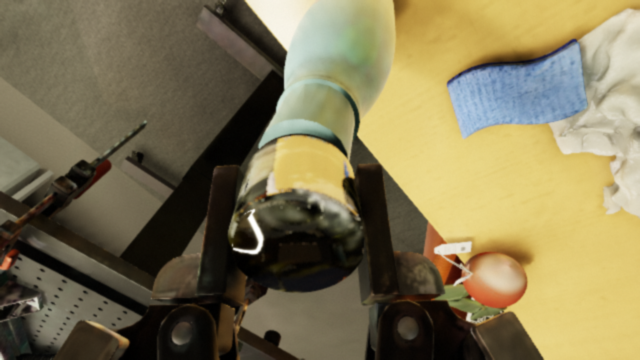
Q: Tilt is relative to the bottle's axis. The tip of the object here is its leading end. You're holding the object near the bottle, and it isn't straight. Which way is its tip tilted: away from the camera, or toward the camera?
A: away
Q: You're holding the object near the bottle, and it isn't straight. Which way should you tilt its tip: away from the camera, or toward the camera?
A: toward
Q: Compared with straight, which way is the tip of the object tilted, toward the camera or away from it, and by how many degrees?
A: Away from the camera, 7°
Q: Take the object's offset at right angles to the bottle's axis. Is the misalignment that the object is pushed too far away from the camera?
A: Yes
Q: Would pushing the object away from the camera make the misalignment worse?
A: Yes
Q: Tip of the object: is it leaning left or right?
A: Left.
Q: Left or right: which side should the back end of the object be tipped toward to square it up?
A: Left
